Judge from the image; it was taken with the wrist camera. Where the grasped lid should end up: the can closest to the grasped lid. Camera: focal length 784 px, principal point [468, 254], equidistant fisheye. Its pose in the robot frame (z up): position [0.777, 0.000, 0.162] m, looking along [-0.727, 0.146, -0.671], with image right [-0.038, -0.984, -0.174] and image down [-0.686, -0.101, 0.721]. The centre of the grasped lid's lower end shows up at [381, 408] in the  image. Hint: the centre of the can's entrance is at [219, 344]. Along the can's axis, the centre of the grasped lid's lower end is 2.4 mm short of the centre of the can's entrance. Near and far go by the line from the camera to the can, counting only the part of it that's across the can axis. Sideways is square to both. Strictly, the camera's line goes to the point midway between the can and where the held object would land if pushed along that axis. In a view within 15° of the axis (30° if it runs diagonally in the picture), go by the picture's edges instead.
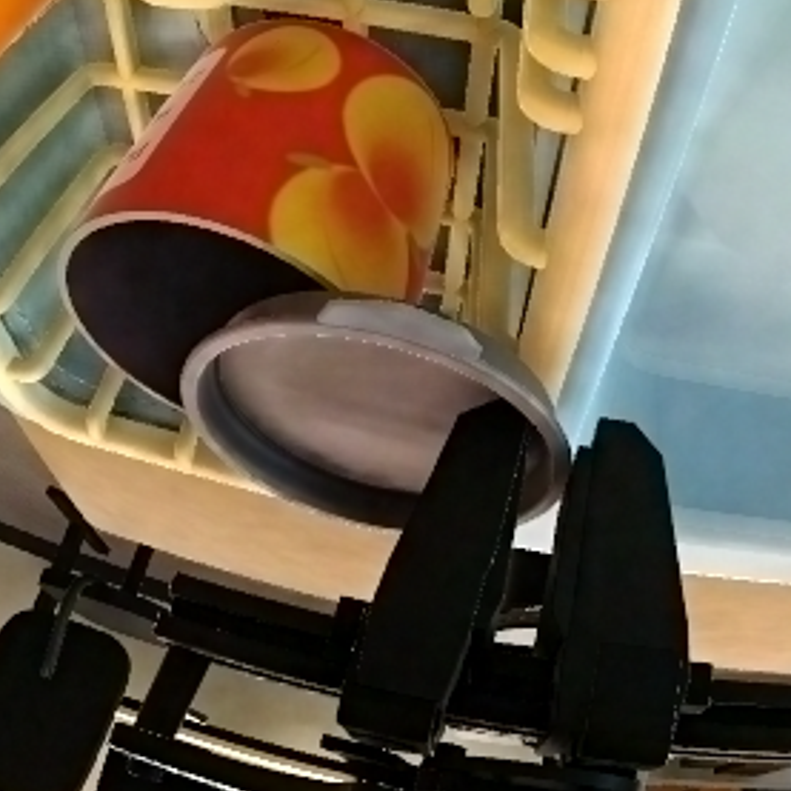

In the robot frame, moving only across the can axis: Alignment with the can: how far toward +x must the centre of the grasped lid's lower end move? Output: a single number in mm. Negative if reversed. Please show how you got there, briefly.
Move to the right ≈ -29.4 mm, along [-0.39, -0.92, 0.00]
Move away from the viewer ≈ 3.3 mm, along [-0.92, 0.39, 0.00]
x: -29.4 × -0.39 + 3.3 × -0.92 = 8.4 mm
Final answer: 8.4
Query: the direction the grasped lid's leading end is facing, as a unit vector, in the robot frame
[-0.02, 0.02, -1.00]
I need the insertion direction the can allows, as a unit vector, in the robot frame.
[0.00, 0.00, -1.00]
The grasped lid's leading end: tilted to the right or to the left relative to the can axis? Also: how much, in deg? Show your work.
Leading end at [381, 408]
10 mm back along its center line: [367, 459]
If it were straight, that would be at [366, 459]
The difference has a component of 0.4 px to the right
At about 6.17 px/mm, that's 0.4 / 6.17 = 0.1 mm
Its rear end leans asin(0.1 / 10) = 1° that way, so its leading end points to the left
Final answer: 1 degree left
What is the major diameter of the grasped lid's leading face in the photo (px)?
350
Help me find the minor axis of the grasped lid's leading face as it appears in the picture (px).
185
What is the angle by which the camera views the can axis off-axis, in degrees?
60
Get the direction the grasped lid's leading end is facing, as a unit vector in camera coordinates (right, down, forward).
[0.16, -0.71, 0.69]
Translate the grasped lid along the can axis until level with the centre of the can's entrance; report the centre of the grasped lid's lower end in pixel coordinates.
[384, 396]
